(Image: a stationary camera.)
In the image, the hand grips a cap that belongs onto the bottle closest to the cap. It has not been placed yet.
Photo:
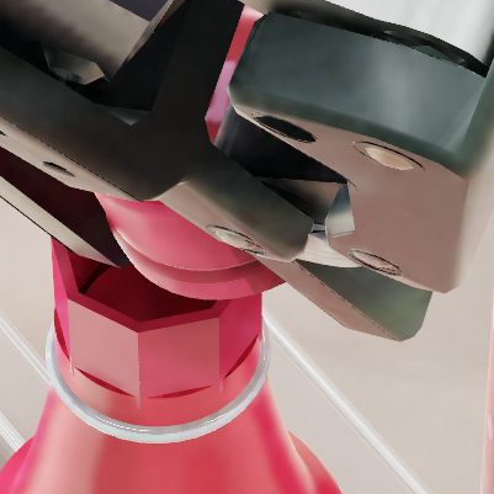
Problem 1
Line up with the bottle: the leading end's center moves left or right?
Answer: left
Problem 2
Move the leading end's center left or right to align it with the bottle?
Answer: left
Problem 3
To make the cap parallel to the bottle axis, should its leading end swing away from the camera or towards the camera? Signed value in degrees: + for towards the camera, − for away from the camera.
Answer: 5
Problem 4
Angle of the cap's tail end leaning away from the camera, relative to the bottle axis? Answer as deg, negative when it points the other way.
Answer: -5
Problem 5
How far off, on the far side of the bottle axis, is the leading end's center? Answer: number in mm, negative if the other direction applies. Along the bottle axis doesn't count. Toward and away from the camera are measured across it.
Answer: -4.0
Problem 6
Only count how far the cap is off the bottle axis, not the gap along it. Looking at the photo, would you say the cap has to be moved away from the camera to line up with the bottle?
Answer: Yes
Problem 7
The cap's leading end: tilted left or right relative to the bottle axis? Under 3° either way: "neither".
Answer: right
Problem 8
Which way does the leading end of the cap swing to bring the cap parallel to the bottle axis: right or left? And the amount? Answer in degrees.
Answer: left, 18°
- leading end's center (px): (240, 185)
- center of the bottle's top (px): (155, 248)
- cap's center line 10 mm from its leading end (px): (212, 135)
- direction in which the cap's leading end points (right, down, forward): [0.33, 0.55, 0.77]
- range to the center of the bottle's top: 44.2 cm
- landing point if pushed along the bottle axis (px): (241, 274)
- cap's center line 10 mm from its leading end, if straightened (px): (240, 126)
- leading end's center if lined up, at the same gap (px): (153, 159)
